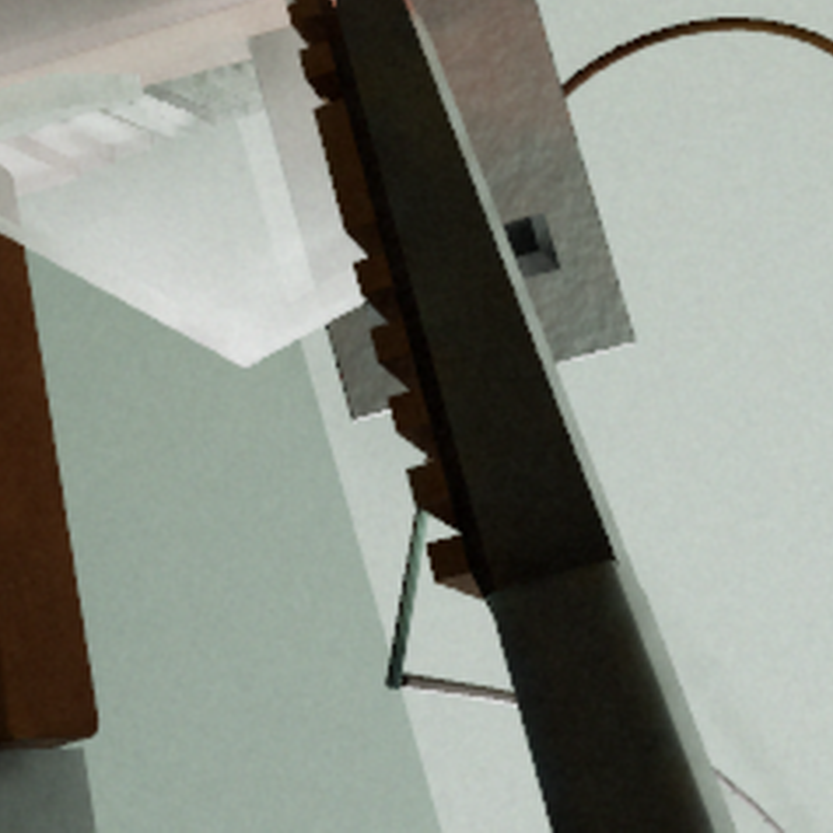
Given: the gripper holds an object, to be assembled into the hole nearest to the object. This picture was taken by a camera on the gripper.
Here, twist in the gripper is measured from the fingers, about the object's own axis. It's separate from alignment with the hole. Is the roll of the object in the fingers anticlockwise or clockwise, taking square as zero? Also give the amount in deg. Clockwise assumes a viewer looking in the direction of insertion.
12° anticlockwise
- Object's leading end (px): (347, 290)
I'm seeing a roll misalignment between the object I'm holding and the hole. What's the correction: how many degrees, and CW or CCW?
13° CW
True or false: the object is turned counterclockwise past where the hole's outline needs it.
True
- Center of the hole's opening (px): (457, 267)
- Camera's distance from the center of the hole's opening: 26.9 cm
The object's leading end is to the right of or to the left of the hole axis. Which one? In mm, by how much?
18 mm left
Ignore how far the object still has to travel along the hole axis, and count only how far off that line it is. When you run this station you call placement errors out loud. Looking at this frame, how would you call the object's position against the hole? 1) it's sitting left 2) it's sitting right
1
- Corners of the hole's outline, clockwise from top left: (354, 265), (544, 212), (560, 268), (369, 322)
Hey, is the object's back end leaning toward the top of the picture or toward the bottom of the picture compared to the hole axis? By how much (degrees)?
18° up
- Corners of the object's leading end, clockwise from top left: (230, 334), (450, 213), (467, 245), (245, 367)
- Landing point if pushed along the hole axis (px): (344, 209)
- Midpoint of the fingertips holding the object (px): (140, 87)
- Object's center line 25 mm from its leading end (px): (284, 236)
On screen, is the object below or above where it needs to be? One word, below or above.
above
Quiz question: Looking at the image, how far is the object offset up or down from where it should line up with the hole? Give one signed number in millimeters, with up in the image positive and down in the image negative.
+9 mm
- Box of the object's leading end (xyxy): [230, 213, 467, 367]
